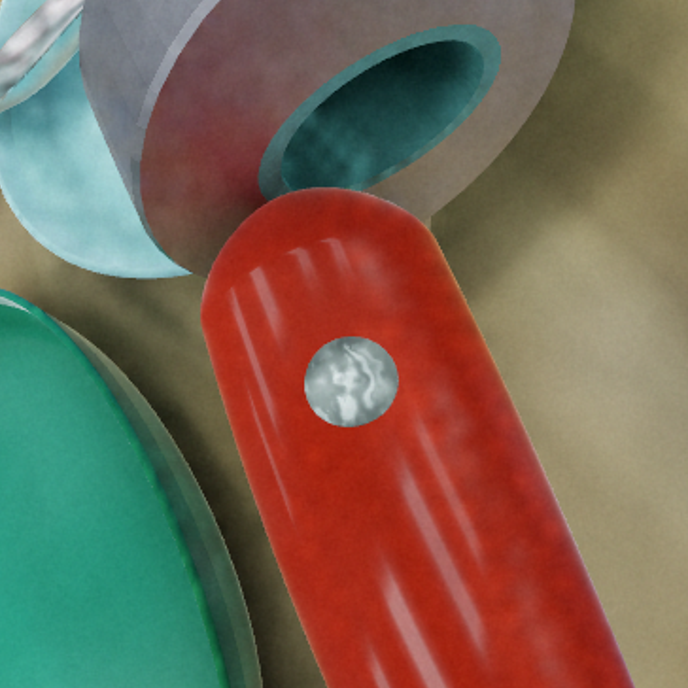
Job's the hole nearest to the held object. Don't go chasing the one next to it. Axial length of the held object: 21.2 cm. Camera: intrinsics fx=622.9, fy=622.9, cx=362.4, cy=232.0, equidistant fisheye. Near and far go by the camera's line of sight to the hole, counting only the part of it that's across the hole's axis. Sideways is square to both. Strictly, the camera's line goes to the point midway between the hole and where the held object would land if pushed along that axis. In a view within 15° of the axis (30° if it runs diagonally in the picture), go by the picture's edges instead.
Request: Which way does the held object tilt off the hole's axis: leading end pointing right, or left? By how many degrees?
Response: 11° right
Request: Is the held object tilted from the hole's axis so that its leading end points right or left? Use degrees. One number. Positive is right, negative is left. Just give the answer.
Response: +11
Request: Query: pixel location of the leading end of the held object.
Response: x=286, y=198
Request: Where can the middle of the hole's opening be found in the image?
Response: x=388, y=119
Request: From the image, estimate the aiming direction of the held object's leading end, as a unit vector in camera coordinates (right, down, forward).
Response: [-0.35, -0.81, 0.47]
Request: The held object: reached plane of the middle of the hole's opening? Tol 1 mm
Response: yes
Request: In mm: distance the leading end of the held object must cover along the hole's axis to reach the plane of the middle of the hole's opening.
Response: 0.4 mm
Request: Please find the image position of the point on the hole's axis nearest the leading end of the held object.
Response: x=391, y=122
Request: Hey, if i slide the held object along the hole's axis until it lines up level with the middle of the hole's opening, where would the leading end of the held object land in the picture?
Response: x=284, y=195
